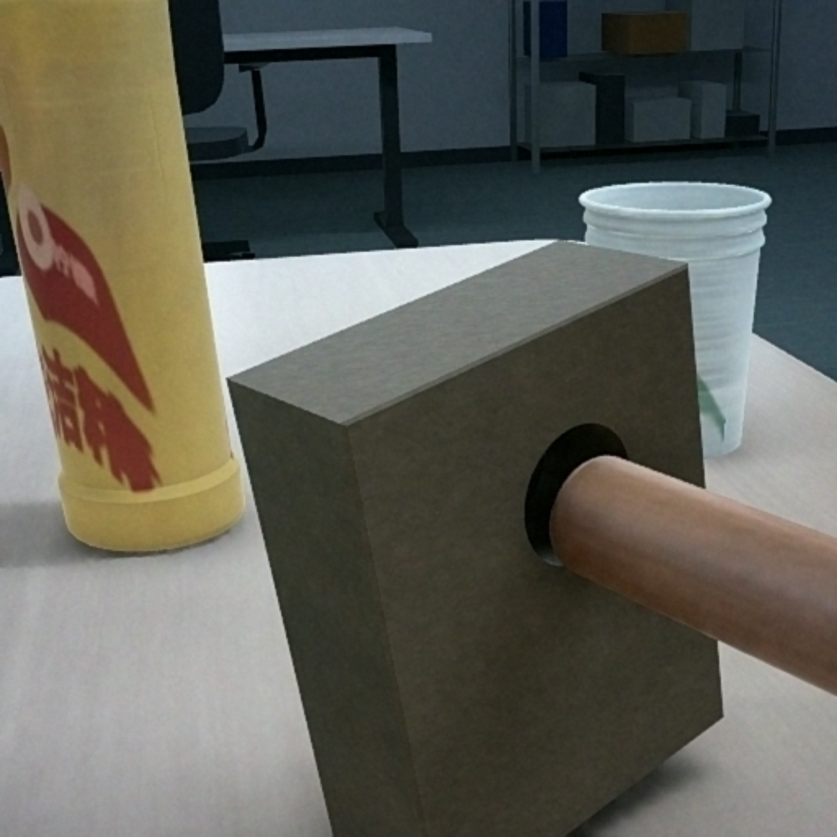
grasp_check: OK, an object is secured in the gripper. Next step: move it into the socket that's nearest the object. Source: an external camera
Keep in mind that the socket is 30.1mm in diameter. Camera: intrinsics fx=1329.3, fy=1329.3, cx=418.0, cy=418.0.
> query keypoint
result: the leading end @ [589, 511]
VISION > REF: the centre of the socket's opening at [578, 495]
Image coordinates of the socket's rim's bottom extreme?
[552, 564]

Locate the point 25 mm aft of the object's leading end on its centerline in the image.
[682, 551]

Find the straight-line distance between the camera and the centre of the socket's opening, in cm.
27.2 cm

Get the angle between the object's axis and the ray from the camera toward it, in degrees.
49

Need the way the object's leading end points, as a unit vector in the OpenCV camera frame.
[-0.61, -0.24, 0.75]

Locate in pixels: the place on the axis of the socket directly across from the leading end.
[585, 497]

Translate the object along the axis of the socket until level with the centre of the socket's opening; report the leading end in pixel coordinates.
[582, 509]

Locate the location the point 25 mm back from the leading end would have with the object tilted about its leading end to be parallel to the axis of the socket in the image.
[684, 548]

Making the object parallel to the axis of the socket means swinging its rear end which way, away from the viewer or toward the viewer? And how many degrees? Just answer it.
0°

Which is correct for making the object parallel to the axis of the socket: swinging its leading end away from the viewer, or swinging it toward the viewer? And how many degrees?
0°

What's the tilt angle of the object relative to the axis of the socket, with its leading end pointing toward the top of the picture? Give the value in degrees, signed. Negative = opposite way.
1

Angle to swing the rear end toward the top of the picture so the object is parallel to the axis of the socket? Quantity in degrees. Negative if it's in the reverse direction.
1

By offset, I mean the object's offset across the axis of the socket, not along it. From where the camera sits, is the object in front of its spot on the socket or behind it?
behind

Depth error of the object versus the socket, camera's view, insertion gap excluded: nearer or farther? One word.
farther

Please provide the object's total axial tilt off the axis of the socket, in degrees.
1
